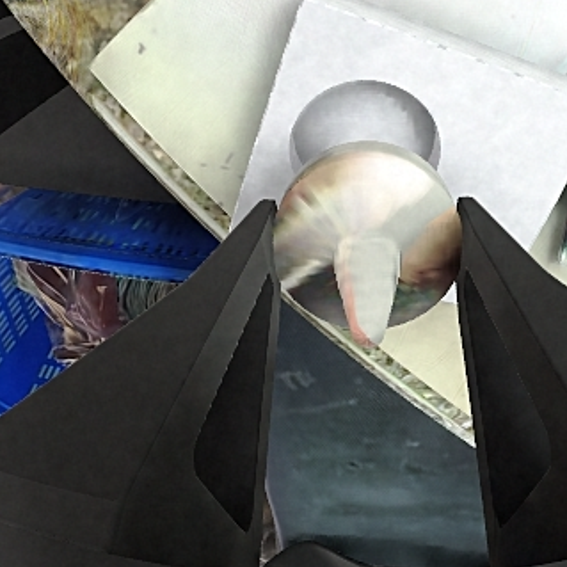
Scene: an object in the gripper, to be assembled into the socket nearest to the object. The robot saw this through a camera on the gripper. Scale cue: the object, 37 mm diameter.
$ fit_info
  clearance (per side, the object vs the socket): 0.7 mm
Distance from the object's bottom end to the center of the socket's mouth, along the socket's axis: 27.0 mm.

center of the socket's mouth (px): [364, 152]
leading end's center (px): [367, 223]
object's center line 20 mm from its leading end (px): [367, 268]
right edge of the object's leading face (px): [454, 219]
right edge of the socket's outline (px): [440, 149]
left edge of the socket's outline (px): [288, 154]
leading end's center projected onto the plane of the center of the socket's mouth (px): [365, 166]
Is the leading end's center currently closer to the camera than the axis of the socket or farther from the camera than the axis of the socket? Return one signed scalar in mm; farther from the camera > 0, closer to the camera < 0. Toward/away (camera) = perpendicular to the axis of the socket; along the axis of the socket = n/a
4
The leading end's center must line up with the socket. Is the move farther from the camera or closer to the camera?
closer
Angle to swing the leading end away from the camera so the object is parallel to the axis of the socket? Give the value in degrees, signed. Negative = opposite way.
-8
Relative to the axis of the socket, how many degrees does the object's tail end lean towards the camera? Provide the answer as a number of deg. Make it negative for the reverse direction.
8
